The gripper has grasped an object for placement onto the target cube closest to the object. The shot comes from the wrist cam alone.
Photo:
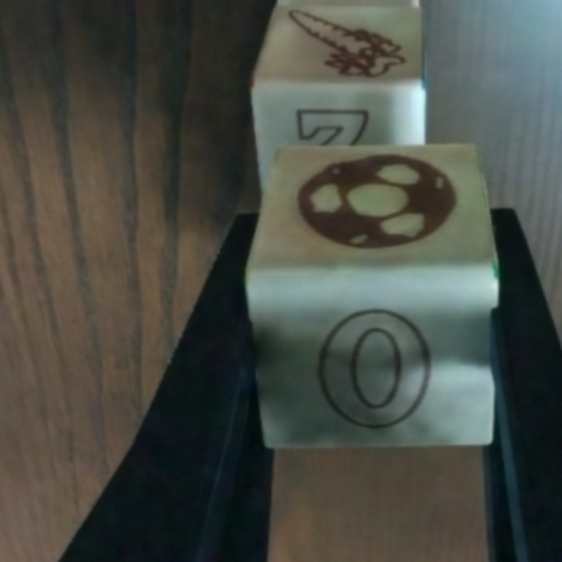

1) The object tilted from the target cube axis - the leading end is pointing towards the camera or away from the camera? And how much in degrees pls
Away, 5°
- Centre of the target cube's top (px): (340, 153)
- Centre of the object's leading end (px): (380, 221)
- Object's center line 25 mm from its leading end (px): (376, 340)
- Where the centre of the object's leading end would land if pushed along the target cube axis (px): (384, 154)
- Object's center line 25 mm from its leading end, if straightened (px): (373, 352)
